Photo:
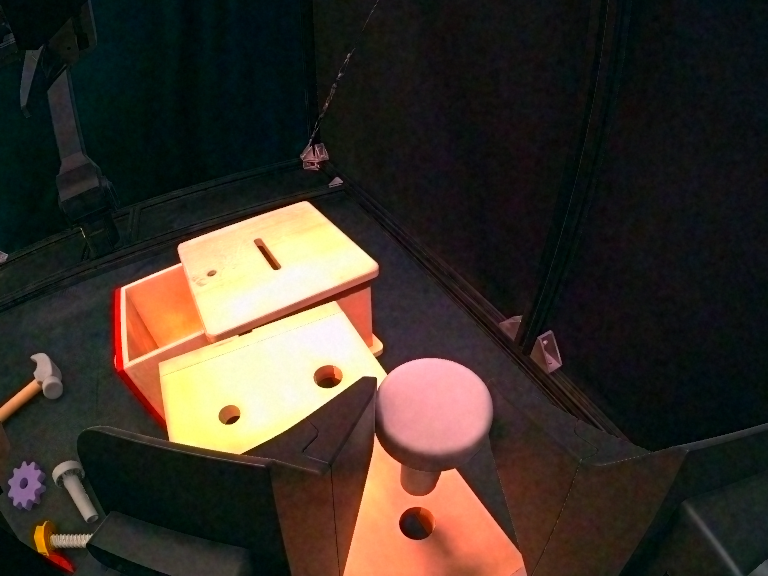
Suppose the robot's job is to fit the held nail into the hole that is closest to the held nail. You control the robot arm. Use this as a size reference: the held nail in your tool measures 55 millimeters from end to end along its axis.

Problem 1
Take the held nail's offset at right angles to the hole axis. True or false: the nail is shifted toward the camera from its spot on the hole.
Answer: False
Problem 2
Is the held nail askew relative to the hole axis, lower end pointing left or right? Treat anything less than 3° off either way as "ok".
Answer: ok
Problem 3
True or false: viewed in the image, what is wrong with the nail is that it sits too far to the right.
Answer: False
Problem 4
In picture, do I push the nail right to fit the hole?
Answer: Yes
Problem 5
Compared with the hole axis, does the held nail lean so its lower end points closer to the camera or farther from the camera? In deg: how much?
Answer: closer, 1°
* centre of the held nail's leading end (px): (418, 480)
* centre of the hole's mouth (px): (417, 523)
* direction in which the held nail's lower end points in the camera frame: [-0.01, 0.78, 0.63]
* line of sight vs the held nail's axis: 23°
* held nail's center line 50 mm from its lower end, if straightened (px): (431, 414)
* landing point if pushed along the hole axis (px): (413, 503)
